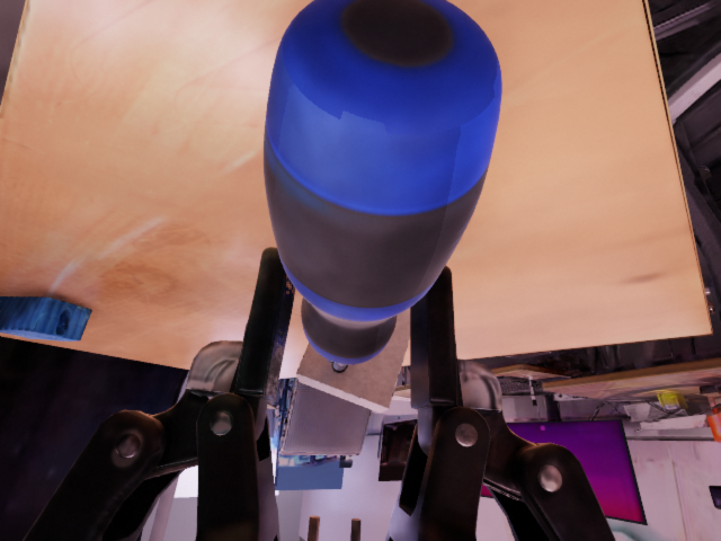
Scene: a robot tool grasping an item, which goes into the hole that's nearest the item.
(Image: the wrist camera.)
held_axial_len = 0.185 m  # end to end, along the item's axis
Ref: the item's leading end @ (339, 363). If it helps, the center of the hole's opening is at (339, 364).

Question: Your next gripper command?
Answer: It's lined up and straight, so slide it straight in.

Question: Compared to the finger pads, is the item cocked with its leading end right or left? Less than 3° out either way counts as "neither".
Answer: neither

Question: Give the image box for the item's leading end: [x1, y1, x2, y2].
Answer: [332, 356, 346, 370]

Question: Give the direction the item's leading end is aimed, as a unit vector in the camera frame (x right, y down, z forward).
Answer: [-0.09, 0.44, 0.89]

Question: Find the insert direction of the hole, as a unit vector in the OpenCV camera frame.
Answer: [-0.10, 0.42, 0.90]

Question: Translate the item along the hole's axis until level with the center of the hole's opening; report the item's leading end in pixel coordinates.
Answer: (339, 364)

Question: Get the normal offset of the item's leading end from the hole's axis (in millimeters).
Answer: 0 mm
